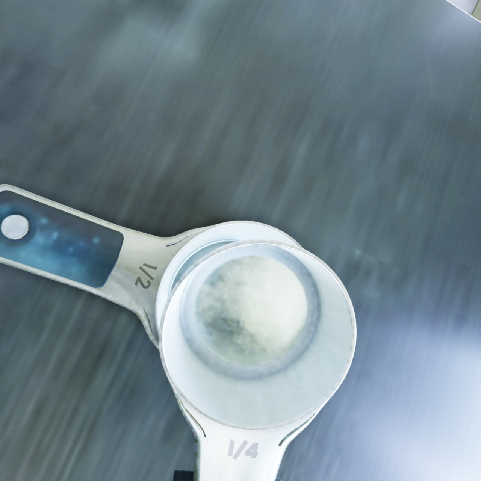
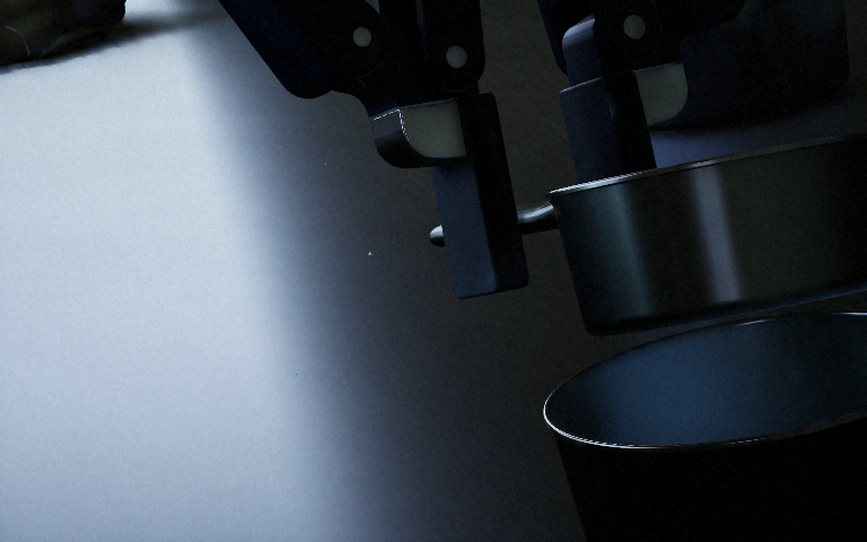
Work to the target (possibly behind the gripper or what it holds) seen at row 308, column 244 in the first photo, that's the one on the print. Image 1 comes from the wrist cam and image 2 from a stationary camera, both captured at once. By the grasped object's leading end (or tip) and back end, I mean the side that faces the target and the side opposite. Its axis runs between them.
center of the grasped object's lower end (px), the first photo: (250, 310)
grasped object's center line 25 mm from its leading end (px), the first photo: (259, 337)
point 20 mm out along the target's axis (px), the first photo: (257, 315)
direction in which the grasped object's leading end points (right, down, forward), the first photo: [-0.07, -0.10, 0.99]
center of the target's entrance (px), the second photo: (749, 373)
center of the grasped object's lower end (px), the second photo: (741, 310)
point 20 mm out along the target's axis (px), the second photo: (730, 263)
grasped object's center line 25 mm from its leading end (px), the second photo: (714, 167)
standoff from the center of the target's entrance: 11.4 mm
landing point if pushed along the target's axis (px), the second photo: (752, 373)
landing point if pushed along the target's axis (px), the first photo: (244, 307)
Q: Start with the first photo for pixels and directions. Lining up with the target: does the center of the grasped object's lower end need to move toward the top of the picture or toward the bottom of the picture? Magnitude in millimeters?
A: down, 0.5 mm
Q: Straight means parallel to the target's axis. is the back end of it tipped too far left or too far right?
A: left
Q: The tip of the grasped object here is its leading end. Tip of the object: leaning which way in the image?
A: Right
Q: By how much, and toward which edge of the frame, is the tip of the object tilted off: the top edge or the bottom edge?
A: 11° toward the top edge
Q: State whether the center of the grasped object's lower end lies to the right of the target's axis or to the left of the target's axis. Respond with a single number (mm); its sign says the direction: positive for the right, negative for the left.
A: -0.2
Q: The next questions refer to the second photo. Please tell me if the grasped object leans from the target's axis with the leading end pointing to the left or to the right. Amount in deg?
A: 0°
